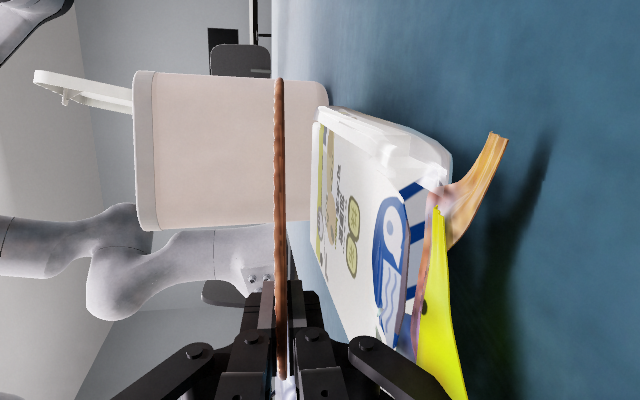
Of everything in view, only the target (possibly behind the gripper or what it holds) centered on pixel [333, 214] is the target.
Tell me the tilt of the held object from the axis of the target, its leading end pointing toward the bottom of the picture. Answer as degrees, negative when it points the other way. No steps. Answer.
1
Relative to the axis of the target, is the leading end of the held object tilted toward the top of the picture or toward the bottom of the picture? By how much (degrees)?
1° down
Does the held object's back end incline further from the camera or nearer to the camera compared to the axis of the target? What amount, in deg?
5° further
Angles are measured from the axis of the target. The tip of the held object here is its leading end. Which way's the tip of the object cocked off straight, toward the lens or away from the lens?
Toward
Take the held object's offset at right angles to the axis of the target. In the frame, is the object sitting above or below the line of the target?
Below
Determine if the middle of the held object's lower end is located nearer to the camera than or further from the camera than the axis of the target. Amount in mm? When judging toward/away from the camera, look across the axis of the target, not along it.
Hard to tell from this view: somewhere between 4.0 mm further and 16.0 mm further. I'd look again from closer, or from another side.
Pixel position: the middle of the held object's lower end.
(285, 225)
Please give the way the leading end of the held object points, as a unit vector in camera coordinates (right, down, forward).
[1.00, -0.01, 0.09]
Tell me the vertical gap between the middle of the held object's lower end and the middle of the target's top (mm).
26.5
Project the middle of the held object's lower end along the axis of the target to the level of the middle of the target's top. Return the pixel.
(331, 224)
